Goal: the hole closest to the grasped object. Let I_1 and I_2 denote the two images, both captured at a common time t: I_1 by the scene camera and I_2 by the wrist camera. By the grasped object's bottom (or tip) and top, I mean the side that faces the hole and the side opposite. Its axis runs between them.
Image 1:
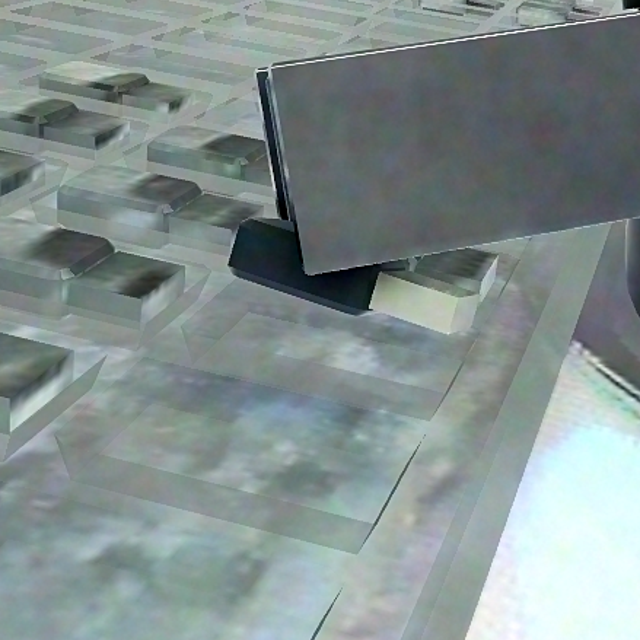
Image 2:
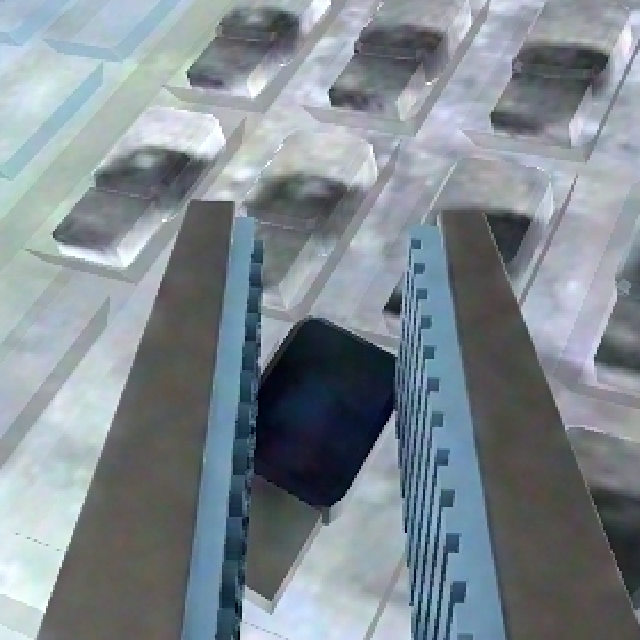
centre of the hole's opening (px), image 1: (336, 328)
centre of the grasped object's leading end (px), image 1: (347, 305)
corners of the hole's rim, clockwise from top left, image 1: (175, 330), (242, 273), (483, 326), (446, 393)
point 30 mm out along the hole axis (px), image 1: (359, 102)
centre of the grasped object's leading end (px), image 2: (293, 468)
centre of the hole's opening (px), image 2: (340, 488)
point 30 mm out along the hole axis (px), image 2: (274, 309)
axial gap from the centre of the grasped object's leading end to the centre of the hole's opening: 5.3 mm
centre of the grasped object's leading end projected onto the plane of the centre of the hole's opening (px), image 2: (304, 496)
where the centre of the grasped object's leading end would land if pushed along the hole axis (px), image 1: (343, 343)
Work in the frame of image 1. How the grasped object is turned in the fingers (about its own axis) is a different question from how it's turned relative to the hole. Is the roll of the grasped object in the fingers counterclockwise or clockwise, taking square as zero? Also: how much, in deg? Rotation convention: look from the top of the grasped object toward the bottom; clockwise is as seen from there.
clockwise, 29°
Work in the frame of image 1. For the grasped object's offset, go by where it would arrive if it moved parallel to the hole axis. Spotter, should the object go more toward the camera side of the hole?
No
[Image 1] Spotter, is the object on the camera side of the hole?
Yes
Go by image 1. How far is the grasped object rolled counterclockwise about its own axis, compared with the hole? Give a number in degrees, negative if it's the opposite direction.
-4
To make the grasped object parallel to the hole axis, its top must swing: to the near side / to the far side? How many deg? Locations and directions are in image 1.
near side, 17°
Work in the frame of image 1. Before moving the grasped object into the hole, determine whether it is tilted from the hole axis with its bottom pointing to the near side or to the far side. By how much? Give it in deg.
near side, 17°
